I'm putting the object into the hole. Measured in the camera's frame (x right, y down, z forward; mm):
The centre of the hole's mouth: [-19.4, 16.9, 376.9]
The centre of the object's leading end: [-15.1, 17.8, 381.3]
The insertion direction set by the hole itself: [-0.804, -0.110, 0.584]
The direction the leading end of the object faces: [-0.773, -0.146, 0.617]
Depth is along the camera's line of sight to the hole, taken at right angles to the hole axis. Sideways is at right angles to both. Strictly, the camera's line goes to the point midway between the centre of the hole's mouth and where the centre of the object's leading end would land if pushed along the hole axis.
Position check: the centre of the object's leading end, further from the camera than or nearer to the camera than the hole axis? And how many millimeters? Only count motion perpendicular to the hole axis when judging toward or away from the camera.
6.1 mm further
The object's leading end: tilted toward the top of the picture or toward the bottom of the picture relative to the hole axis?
Up
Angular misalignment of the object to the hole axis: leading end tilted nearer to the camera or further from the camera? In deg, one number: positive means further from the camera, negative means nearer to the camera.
2.3
